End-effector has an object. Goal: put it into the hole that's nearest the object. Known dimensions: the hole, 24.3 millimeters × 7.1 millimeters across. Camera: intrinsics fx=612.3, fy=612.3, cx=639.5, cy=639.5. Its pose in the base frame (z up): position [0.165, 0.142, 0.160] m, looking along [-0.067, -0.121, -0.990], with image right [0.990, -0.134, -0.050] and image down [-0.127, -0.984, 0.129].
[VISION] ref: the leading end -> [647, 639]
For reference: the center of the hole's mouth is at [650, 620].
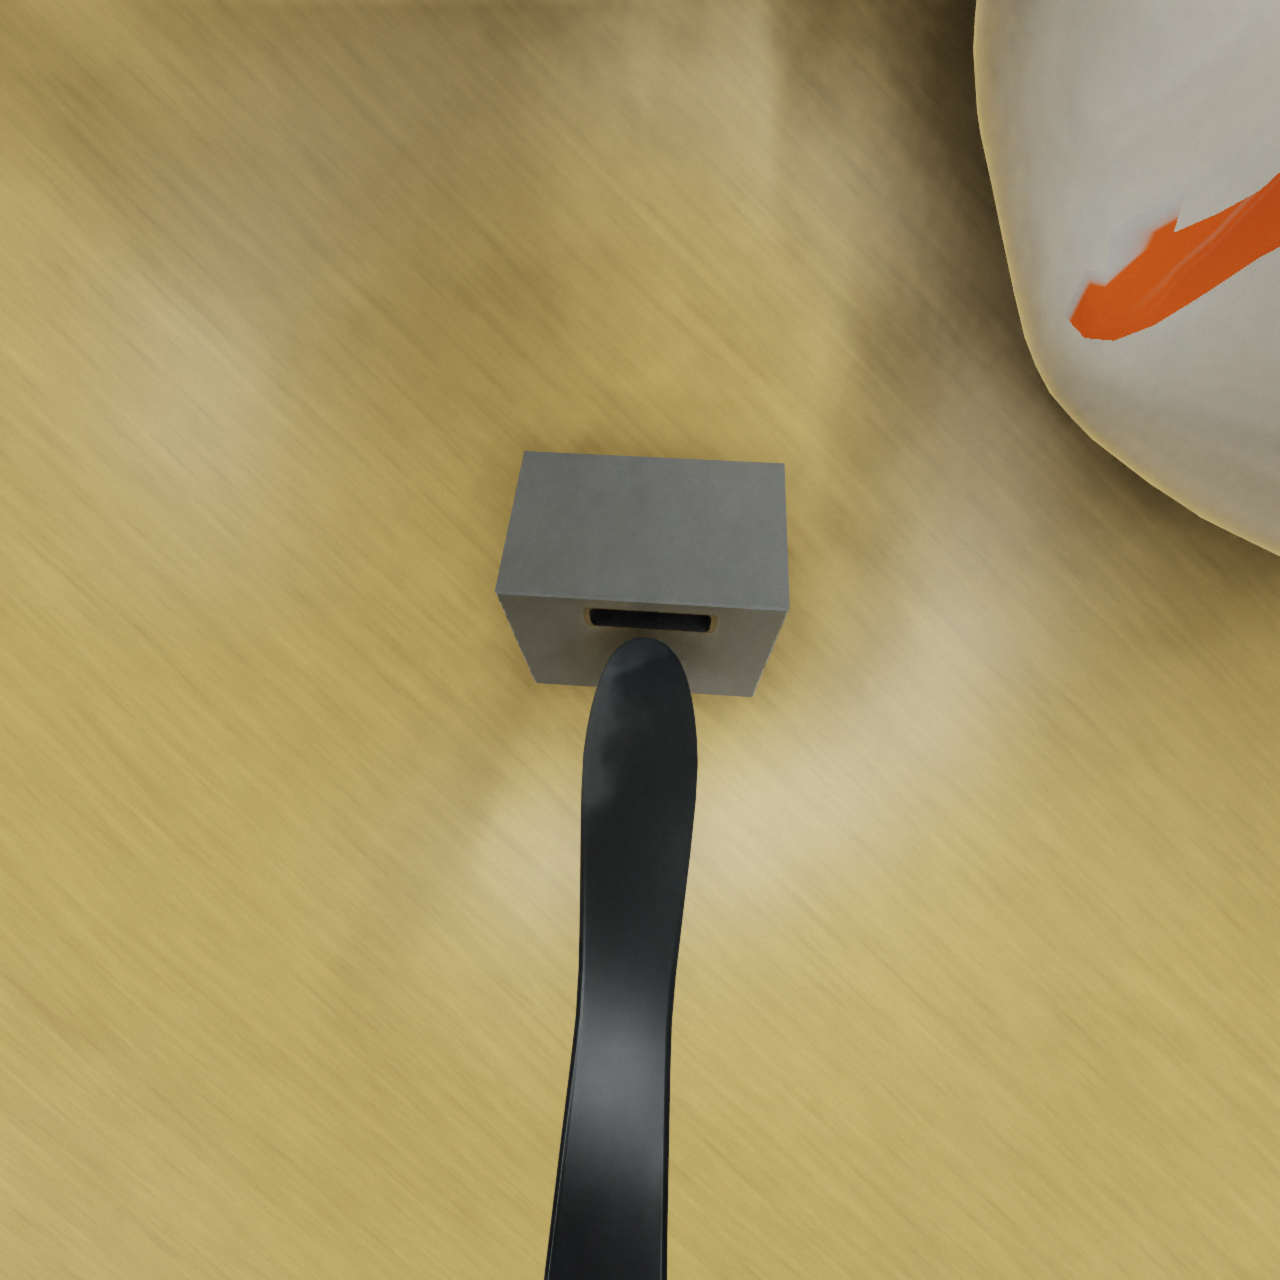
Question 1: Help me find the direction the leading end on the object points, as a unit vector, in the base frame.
[0.13, 0.75, -0.65]
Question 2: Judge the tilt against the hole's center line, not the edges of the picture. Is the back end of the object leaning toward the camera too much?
Yes
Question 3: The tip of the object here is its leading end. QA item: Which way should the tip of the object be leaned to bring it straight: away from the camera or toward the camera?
The tip should be leaned 7° toward the camera.
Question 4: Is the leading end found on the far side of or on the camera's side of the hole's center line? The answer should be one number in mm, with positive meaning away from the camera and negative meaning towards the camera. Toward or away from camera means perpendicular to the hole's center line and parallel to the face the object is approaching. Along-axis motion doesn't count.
0
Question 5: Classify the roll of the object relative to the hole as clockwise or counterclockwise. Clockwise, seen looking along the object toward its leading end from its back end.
Clockwise
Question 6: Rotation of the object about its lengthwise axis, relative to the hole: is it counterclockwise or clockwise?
Clockwise
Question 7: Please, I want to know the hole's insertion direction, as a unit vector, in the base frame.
[0.16, 0.82, -0.56]
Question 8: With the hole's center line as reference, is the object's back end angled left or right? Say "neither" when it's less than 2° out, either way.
neither
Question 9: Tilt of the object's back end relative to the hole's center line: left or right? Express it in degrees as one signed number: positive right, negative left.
1
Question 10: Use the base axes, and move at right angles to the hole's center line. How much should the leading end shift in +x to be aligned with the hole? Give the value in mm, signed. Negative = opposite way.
0
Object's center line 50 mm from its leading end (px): [629, 913]
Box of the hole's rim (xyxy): [588, 608, 712, 632]
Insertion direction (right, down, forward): [0.08, -0.89, 0.44]
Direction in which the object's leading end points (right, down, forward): [0.06, -0.84, 0.55]
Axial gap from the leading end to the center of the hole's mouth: 4 mm
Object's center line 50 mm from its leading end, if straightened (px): [624, 917]
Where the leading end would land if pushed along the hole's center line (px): [648, 619]
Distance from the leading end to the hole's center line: 1 mm
